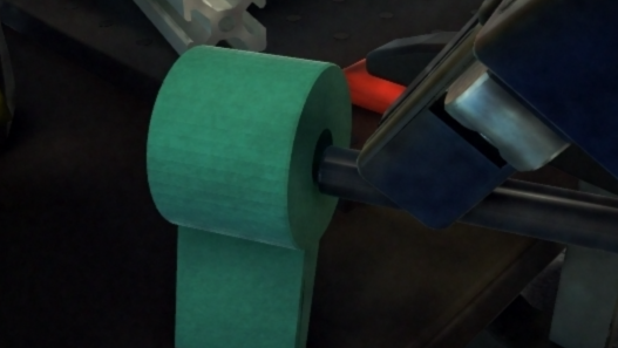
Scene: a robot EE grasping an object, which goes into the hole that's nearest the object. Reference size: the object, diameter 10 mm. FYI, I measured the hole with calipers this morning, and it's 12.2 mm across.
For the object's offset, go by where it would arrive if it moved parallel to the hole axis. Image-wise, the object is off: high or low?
Low

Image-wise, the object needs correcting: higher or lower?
Higher

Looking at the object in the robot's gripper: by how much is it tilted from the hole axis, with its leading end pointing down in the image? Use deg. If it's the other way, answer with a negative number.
-0.8

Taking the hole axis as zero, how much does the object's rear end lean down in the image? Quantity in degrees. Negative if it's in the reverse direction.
0.8

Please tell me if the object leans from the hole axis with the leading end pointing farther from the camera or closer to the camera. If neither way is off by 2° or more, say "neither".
neither
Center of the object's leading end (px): (325, 169)
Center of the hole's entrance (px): (322, 158)
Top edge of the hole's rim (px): (328, 128)
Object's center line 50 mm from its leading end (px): (582, 219)
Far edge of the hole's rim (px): (331, 160)
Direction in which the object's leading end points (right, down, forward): [-0.95, -0.19, 0.23]
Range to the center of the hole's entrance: 15.0 cm
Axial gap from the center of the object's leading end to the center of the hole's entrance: 1 mm
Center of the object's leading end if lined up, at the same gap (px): (328, 159)
